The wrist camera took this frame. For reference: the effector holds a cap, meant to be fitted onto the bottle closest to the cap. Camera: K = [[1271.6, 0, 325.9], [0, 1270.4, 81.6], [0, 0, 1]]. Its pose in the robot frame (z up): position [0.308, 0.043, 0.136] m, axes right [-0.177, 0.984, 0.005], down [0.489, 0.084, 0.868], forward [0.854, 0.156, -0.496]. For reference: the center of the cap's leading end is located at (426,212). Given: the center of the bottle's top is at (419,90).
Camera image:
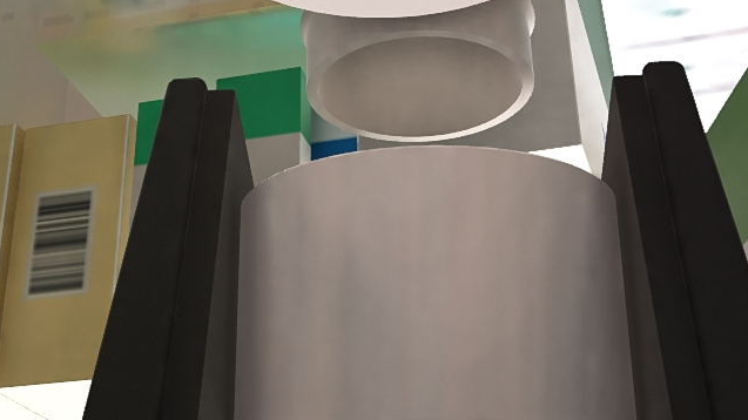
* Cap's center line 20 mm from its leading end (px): (432,399)
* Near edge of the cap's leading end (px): (422,143)
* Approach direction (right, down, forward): [0.00, -0.87, 0.50]
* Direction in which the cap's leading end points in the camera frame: [0.00, -0.91, 0.41]
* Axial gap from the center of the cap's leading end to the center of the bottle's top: 15.3 mm
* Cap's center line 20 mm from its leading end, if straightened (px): (435,394)
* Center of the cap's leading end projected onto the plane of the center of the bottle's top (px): (420,89)

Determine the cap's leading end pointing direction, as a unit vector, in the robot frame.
[-0.09, -0.01, -1.00]

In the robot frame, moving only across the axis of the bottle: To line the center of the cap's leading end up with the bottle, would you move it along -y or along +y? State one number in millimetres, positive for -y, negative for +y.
0.0

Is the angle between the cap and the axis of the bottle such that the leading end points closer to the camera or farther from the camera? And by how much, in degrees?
Closer, 5 deg

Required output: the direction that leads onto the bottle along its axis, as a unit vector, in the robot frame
[0.00, 0.00, -1.00]

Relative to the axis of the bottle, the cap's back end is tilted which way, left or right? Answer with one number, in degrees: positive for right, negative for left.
-1
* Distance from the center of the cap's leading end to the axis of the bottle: 0.3 mm
